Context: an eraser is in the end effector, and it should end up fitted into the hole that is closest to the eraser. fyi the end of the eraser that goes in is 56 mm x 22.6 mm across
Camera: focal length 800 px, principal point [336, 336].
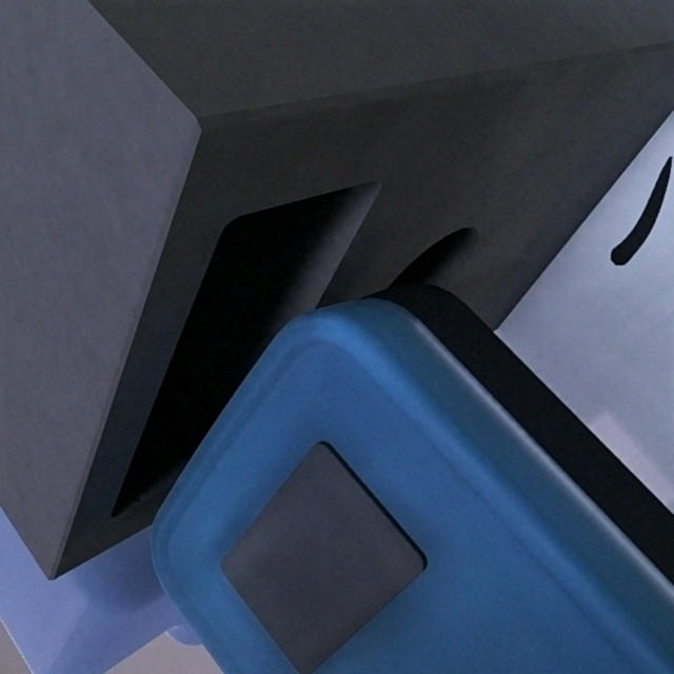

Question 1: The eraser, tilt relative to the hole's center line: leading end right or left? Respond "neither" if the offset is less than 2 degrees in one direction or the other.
neither
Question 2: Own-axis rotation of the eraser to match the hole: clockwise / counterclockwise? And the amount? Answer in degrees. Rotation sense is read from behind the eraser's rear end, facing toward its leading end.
counterclockwise, 9 degrees
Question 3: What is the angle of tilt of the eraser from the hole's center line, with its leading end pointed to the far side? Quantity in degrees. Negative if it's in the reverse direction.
-1
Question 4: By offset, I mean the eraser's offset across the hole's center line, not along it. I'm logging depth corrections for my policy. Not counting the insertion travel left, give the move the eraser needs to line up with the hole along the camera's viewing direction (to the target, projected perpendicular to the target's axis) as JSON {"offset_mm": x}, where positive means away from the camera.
{"offset_mm": -11.7}
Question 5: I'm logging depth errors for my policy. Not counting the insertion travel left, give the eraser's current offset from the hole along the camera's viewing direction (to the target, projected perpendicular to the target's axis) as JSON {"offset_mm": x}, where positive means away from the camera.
{"offset_mm": 11.7}
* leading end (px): [262, 405]
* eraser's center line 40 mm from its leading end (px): [465, 646]
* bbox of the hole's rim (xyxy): [108, 174, 388, 520]
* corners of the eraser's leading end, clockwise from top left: [285, 307], [394, 274], [246, 471], [139, 527]
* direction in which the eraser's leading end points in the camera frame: [-0.64, -0.71, 0.28]
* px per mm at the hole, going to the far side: 2.9
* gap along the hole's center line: 2.6 mm
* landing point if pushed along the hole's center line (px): [251, 391]
